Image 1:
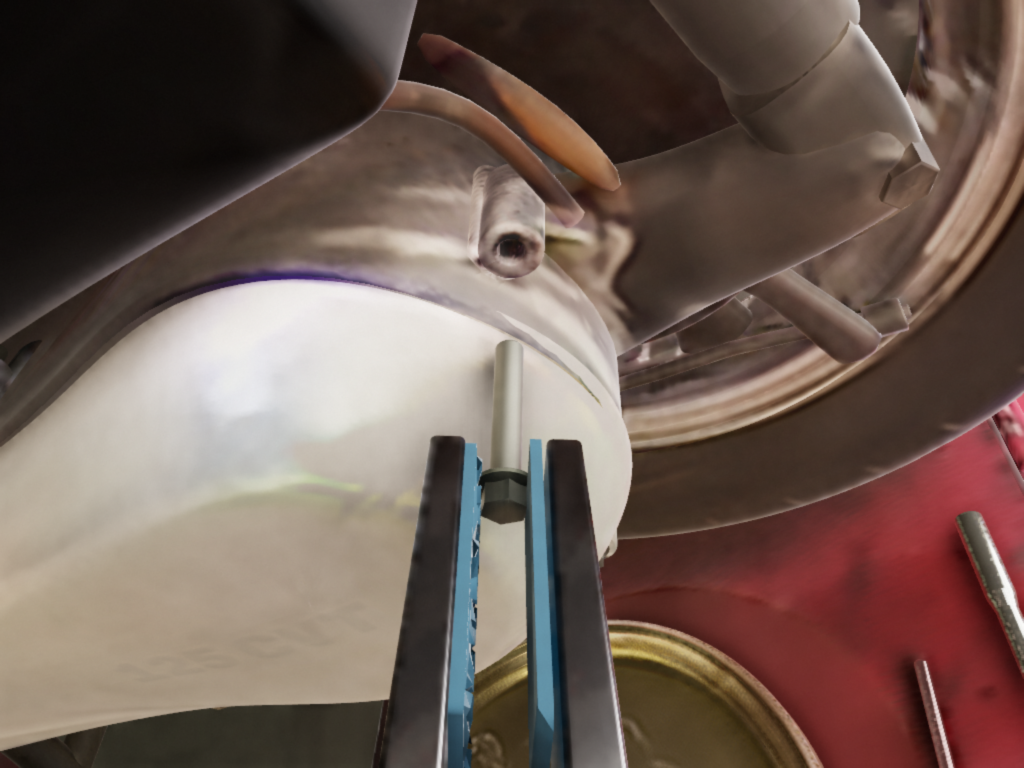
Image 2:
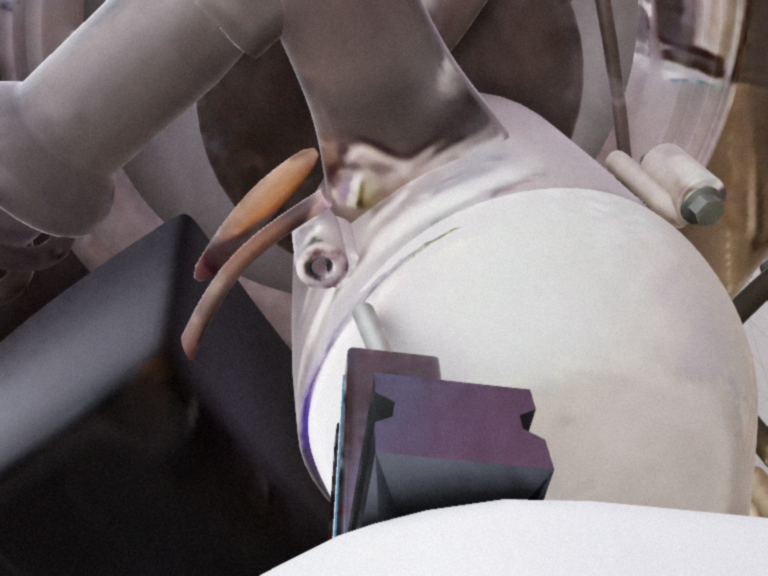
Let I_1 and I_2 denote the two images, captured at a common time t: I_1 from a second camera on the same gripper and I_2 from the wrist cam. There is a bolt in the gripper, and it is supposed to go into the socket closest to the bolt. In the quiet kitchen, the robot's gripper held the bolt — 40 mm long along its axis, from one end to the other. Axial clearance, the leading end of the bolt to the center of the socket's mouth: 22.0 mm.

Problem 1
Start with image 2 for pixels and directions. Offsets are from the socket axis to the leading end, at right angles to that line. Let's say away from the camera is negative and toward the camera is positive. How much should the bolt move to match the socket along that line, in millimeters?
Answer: +1.3 mm

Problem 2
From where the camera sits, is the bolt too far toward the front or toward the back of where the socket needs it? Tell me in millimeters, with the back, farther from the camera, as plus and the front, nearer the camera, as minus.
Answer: +1.3 mm

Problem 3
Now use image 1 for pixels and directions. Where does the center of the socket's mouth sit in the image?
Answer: [510, 252]

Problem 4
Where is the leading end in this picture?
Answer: [509, 347]

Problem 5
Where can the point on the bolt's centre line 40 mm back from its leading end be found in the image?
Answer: [504, 513]

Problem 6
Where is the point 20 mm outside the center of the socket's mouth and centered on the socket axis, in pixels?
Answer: [506, 309]

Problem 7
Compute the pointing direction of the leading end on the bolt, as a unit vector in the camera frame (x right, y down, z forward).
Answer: [0.02, -0.77, 0.63]

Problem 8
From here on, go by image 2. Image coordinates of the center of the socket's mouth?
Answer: [322, 268]

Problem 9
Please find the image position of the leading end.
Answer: [362, 310]

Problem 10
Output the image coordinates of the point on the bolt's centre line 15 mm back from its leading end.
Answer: [377, 344]

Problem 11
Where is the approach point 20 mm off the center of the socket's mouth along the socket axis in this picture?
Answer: [328, 308]

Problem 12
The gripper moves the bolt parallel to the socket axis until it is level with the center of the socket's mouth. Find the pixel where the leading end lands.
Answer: [352, 266]

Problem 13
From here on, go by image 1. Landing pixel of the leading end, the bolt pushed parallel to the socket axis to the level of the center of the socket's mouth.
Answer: [514, 283]
